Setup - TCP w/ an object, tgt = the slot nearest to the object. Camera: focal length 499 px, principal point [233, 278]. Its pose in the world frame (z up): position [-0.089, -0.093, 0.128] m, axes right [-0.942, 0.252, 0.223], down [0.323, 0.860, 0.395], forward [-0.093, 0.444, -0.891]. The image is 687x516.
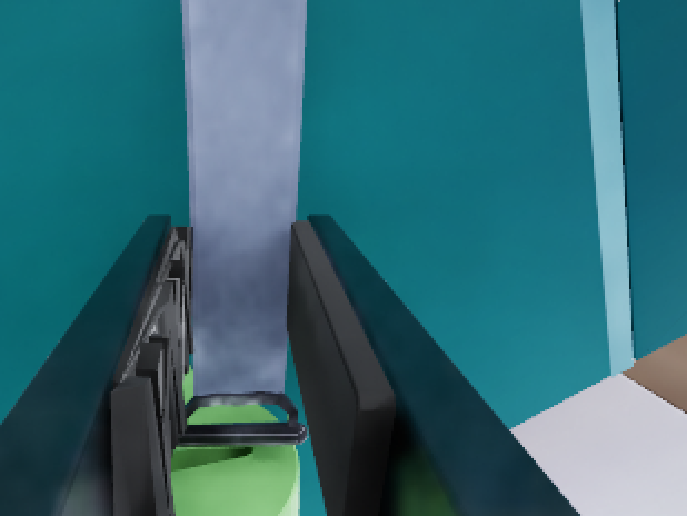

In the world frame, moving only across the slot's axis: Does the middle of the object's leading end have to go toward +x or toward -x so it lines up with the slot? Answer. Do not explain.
+x

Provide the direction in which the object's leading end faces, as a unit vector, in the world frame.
[0.22, 0.98, 0.01]

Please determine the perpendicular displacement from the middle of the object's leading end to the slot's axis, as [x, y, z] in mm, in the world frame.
[10.3, -2.3, -2.1]

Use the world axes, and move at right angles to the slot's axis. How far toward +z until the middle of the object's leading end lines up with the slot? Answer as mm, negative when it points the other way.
-2

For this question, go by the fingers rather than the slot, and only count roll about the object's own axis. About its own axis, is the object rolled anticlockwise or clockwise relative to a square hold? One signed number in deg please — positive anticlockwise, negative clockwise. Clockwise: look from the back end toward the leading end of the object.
-0.7

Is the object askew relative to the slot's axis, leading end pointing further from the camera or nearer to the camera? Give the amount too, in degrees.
nearer, 0.7°

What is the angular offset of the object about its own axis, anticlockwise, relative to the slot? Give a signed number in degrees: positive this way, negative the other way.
-13.3
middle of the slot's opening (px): [183, 459]
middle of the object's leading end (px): [237, 444]
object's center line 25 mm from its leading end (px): [231, 333]
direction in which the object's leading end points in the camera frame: [0.04, 0.91, 0.40]
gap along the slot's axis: 3 mm
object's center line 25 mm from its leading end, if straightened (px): [231, 334]
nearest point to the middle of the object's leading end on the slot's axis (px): [182, 447]
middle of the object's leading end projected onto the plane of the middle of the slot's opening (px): [238, 456]
